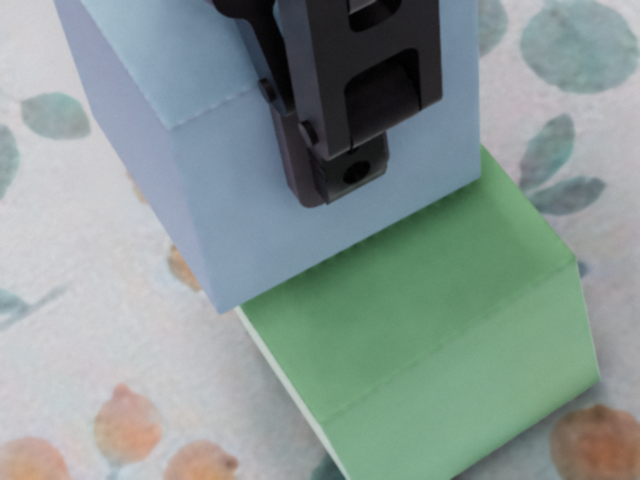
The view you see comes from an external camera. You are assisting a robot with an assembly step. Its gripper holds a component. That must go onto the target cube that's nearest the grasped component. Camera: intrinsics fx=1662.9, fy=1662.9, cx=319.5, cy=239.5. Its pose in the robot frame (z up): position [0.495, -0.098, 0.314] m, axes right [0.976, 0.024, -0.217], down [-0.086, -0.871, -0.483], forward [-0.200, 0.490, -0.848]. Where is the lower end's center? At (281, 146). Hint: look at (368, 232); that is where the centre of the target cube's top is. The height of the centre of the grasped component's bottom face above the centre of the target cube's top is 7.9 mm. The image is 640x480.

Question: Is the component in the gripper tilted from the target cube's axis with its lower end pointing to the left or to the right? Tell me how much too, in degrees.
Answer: 7.8° left
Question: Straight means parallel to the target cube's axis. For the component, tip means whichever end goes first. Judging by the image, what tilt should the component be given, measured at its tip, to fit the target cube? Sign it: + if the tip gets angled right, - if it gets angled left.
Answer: 7.8°
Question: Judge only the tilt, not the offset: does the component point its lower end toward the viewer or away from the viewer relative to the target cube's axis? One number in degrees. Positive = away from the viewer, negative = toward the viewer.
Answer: -1.9
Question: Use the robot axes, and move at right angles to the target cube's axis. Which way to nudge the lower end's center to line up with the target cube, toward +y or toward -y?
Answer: -y
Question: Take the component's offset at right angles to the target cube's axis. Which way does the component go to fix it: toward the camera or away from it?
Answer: Toward the camera, 27.3 mm.
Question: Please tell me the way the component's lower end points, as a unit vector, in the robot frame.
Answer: [-0.11, -0.08, -0.99]
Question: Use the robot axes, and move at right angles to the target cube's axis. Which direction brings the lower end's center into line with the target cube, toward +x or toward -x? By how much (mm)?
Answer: 20.1 mm +x
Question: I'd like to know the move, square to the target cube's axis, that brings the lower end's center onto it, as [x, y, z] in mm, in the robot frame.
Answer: [20.1, -21.6, 0.0]
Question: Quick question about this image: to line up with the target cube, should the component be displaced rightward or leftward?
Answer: It should be displaced rightward.
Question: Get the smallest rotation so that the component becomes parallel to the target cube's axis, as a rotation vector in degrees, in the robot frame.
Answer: [5, -7, 0]
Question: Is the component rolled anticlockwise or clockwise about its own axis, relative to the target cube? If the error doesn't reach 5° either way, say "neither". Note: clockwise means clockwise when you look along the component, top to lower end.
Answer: neither
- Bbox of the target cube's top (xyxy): [174, 59, 578, 426]
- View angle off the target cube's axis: 31.5°
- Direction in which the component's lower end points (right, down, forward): [0.10, 0.56, 0.82]
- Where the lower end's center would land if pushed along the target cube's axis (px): (289, 163)
